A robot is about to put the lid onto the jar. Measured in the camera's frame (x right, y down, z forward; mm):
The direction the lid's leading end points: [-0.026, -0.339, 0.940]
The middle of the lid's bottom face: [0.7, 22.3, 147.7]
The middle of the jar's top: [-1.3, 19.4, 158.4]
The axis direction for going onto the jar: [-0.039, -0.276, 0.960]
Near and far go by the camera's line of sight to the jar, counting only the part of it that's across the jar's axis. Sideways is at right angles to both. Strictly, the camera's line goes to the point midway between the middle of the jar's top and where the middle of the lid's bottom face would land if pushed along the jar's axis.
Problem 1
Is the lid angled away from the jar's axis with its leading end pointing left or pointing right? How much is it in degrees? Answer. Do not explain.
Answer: Right, 1°

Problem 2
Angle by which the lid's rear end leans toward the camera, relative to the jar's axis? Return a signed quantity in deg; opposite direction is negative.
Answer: -4

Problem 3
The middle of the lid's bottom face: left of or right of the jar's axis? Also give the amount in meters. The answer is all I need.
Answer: Right, 0.0015 m
